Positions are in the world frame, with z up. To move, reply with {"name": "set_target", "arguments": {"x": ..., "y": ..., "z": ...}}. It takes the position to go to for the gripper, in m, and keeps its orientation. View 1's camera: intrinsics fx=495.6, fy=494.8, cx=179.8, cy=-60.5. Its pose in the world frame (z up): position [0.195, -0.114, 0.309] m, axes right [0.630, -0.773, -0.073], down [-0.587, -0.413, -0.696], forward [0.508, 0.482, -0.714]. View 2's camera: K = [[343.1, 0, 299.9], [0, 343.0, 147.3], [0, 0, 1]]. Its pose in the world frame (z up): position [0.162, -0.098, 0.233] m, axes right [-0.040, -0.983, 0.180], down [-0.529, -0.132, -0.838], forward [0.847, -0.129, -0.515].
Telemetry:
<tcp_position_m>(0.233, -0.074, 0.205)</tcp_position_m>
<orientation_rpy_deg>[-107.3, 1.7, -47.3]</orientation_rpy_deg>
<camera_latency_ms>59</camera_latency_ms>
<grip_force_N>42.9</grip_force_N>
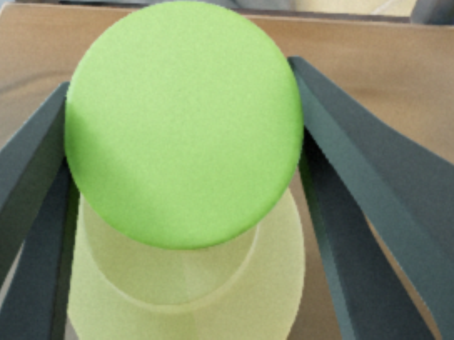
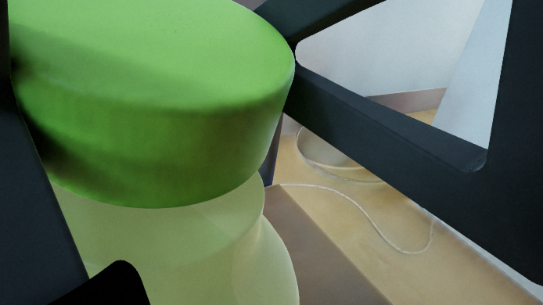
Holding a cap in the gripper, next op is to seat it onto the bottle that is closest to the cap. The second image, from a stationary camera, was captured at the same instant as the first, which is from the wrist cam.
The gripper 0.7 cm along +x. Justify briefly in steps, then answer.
Now at (0.233, -0.074, 0.205)
Move by (0.007, 0.000, 0.000)
x: 0.233 + 0.007 = 0.240
y: -0.074 + 0.000 = -0.074
z: 0.205 + 0.000 = 0.205
Answer: {"name": "set_target", "arguments": {"x": 0.240, "y": -0.074, "z": 0.205}}
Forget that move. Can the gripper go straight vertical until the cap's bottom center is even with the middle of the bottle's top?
{"name": "set_target", "arguments": {"x": 0.233, "y": -0.074, "z": 0.198}}
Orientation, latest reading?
[-107.3, 1.7, -47.3]
